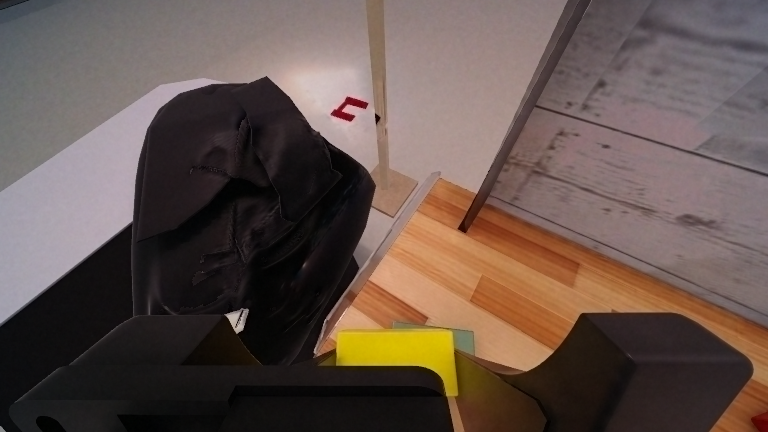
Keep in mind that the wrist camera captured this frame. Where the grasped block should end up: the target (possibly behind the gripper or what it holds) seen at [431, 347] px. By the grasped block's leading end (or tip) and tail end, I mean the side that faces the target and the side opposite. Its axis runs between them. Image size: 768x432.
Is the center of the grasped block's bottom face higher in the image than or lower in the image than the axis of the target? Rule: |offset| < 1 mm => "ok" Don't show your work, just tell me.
Lower

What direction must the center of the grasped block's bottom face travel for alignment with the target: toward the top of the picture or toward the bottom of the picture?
Up

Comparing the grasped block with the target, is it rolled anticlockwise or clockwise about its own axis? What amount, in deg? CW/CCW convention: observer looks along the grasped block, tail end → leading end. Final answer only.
Anticlockwise, 7.0°

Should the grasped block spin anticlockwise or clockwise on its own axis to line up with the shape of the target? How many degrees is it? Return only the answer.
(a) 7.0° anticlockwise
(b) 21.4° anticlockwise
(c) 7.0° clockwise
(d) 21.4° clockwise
c

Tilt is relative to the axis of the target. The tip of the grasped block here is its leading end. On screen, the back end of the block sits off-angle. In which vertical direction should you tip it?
Up

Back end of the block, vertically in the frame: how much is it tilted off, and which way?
9.8°, down

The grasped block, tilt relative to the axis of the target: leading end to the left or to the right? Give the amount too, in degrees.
Left, 1.4°

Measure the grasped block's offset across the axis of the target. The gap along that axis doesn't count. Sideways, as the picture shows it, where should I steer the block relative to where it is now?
Further right

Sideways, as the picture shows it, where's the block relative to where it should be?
Too far left

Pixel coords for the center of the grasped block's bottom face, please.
[394, 355]

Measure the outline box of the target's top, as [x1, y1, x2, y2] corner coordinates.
[387, 320, 476, 378]

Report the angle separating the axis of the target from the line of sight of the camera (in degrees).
7.9°

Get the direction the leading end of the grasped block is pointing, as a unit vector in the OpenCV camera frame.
[0.02, 0.37, 0.93]

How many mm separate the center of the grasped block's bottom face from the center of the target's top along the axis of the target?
Can't tell exactly when looking along the axis: probably 20 to 43 mm. A look from the side would settle it.

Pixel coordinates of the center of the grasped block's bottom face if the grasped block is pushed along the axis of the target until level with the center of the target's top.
[395, 357]
